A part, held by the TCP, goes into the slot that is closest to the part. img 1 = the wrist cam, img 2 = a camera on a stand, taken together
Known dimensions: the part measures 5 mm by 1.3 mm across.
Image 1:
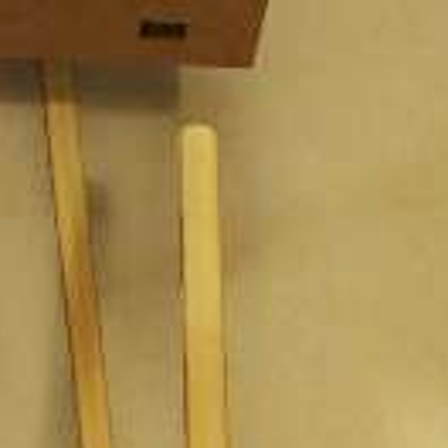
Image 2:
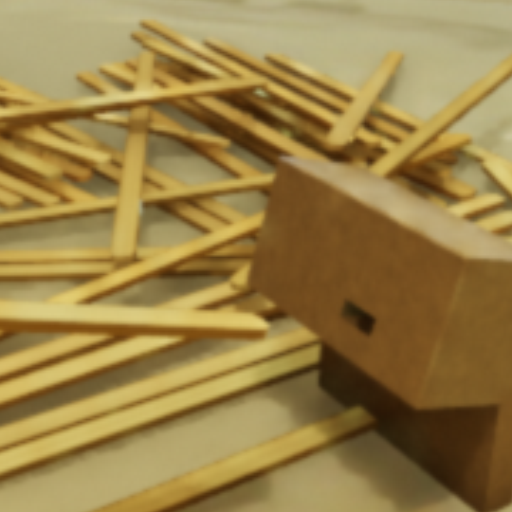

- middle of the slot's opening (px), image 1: [162, 30]
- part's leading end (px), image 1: [197, 128]
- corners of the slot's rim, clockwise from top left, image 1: [140, 21], [186, 23], [184, 39], [138, 37]
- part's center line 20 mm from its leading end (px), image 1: [201, 256]
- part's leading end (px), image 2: [264, 326]
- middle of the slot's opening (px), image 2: [357, 317]
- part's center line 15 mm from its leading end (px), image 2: [144, 321]
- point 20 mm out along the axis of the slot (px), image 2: [227, 316]
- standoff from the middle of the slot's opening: 16 mm
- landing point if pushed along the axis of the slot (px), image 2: [369, 326]
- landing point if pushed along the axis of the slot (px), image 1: [180, 32]

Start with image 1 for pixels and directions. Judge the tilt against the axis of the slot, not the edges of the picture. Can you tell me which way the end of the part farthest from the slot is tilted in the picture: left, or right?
Left

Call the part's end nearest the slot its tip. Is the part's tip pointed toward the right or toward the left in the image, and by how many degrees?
Toward the right, 6°

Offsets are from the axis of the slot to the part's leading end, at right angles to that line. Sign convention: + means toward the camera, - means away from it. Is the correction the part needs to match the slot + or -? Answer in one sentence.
The correction is +.

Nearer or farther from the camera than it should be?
farther
